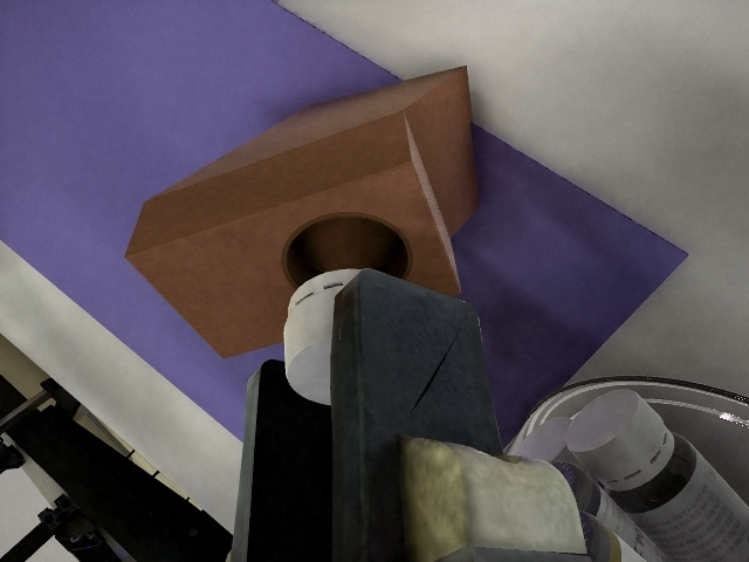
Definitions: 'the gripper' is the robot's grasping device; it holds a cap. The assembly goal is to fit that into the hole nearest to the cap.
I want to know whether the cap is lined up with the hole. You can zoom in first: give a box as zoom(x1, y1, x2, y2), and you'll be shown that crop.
zoom(210, 180, 450, 420)
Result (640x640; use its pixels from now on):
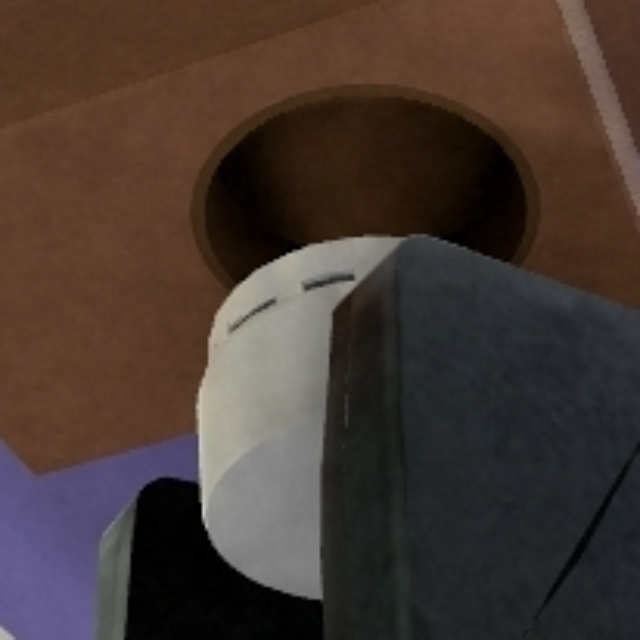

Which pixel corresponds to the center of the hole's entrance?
(366,220)

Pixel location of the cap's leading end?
(366,342)

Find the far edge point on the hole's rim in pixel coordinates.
(369,328)

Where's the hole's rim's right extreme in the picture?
(526,216)

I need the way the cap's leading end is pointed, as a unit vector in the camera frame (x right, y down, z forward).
[-0.09, -0.74, 0.66]

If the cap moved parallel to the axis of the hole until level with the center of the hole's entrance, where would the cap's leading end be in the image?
(363,204)

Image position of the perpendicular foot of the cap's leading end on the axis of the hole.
(370,358)

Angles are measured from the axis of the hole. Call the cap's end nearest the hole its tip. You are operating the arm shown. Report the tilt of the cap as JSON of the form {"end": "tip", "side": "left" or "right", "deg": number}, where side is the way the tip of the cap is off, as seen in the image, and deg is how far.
{"end": "tip", "side": "left", "deg": 2}

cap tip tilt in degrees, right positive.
-2

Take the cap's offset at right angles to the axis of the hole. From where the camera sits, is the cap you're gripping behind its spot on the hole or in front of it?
In front

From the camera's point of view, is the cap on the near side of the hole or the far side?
The near side.

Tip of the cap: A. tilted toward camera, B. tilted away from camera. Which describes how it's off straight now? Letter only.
A

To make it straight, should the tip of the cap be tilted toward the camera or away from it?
The tip should be tilted 2° away from the camera.
